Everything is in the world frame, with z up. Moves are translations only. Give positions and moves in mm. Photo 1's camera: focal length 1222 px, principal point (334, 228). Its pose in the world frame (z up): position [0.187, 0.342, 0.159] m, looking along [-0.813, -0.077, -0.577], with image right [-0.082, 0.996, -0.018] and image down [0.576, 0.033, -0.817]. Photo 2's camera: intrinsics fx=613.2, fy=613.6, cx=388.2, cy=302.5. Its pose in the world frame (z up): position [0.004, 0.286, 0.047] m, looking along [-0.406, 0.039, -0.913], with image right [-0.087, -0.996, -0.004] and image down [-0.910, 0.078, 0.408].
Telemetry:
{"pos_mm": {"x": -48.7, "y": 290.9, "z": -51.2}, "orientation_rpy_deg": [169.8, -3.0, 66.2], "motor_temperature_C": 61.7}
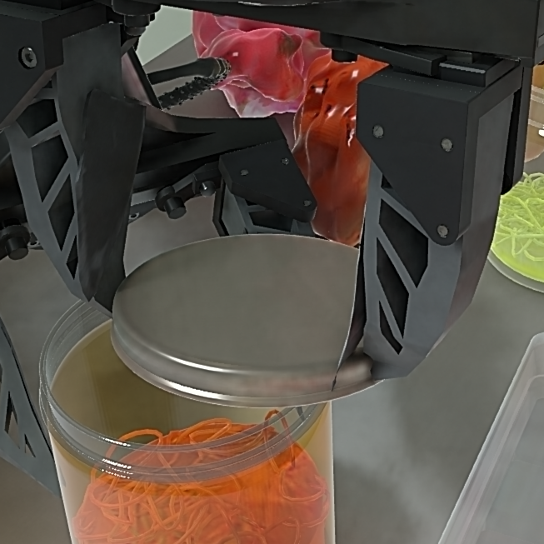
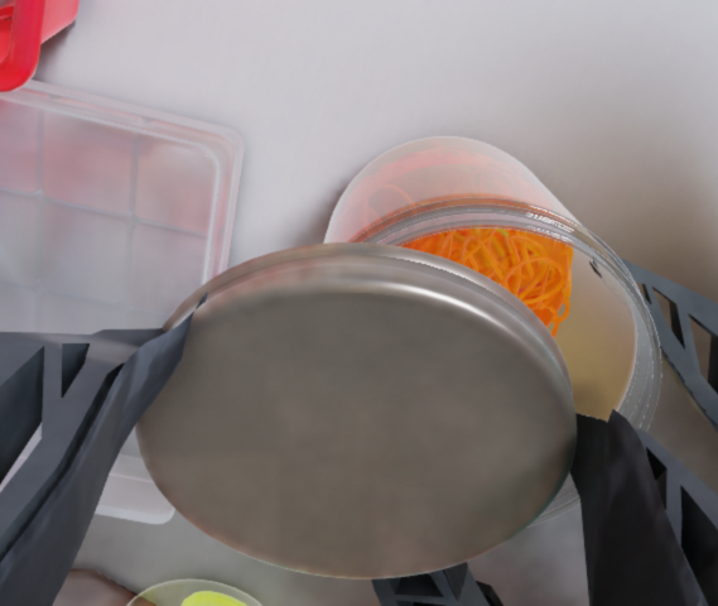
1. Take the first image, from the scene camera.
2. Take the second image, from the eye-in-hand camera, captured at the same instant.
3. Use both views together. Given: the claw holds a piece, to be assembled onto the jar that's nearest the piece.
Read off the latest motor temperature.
61.7 C
